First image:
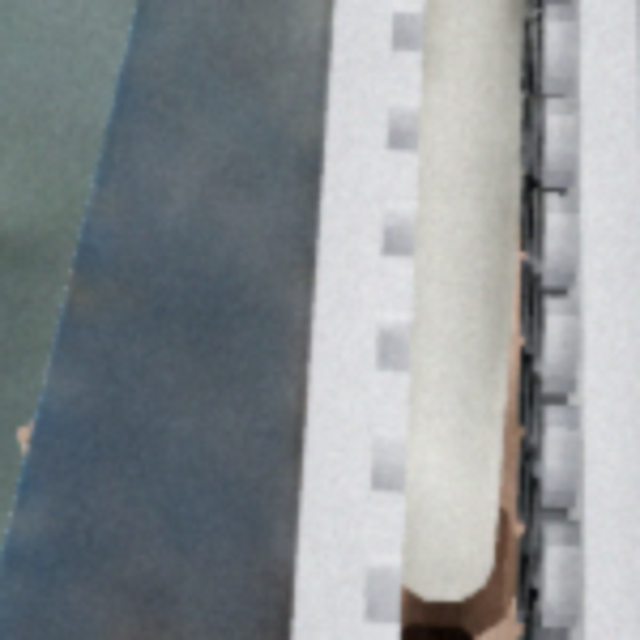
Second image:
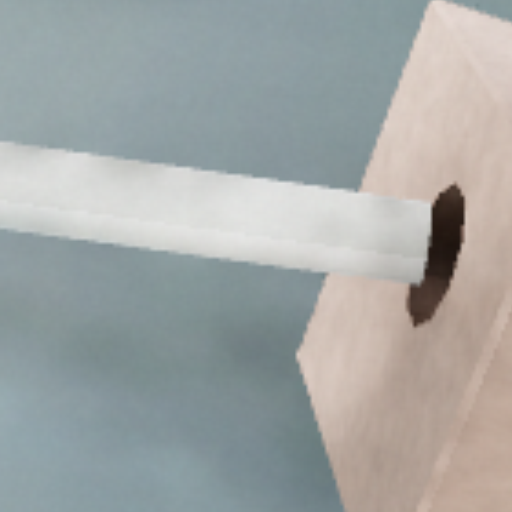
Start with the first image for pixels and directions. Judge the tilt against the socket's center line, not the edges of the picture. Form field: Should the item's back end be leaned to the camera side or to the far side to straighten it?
The back end should be leaned 16° to the camera side.
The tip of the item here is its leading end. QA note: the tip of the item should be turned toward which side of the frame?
Right
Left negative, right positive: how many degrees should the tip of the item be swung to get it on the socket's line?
2°
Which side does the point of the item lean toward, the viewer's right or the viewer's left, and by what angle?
The viewer's left, 2°
